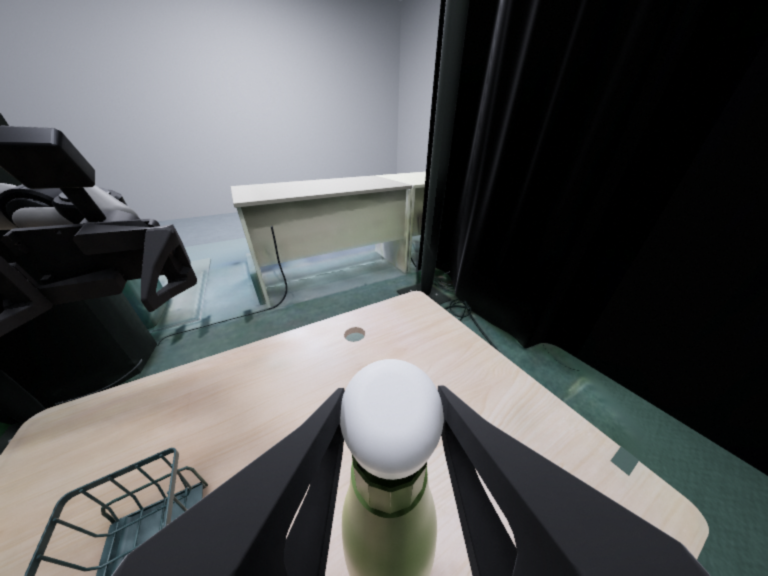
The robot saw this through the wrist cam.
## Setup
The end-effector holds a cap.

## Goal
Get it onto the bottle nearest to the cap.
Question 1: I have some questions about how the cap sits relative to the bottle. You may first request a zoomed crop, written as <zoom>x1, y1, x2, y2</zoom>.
<zoom>300, 360, 490, 550</zoom>
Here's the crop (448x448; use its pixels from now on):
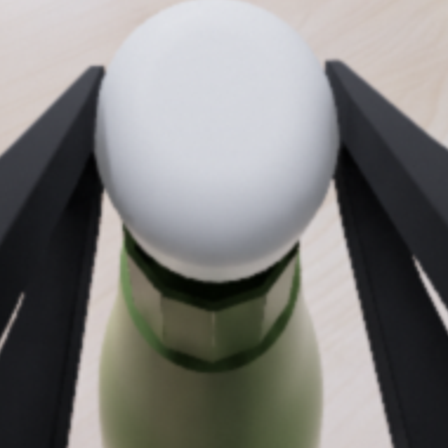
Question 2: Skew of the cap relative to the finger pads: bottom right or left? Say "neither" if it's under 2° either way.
neither
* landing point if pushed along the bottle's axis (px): (214, 169)
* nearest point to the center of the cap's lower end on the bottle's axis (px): (211, 173)
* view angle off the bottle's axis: 25°
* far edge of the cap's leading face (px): (218, 41)
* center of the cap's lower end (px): (215, 146)
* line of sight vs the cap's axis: 14°
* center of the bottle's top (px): (211, 197)
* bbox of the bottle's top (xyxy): [117, 109, 302, 311]
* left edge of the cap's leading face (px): (109, 141)
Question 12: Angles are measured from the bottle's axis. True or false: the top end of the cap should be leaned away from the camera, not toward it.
True
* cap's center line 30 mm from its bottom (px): (217, 96)
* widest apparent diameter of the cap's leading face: 241 px
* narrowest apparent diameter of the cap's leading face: 214 px
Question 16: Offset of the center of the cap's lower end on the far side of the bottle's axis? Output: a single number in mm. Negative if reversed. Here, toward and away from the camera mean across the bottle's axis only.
5.4
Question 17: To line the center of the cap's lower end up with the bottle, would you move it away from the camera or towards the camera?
towards
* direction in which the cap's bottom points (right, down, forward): [0.01, 0.68, 0.73]
